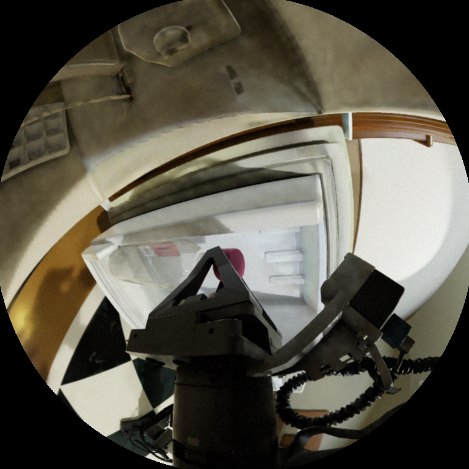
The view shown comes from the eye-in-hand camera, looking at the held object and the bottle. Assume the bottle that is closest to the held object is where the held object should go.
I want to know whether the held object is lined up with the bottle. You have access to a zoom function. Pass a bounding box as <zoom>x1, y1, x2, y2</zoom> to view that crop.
<zoom>190, 220, 290, 320</zoom>
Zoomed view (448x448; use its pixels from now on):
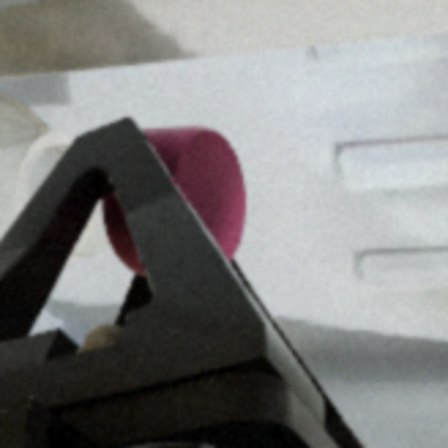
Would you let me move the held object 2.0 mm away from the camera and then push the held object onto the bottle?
No. Tilt the held object's back end 6 degrees away from the camera, pivoting on its leading end. Then make that move, and guide it straight on.
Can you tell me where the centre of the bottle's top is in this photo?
[91, 200]
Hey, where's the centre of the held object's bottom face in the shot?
[146, 202]
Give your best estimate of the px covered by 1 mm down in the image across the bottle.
4.5
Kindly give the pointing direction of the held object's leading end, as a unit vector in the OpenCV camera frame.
[-0.85, 0.11, 0.51]
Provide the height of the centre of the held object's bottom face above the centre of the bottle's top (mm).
15.3 mm
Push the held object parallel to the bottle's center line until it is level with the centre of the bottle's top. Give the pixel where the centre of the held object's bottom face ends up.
[86, 202]
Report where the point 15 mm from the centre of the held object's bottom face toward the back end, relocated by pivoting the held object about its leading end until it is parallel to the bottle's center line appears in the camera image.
[211, 201]
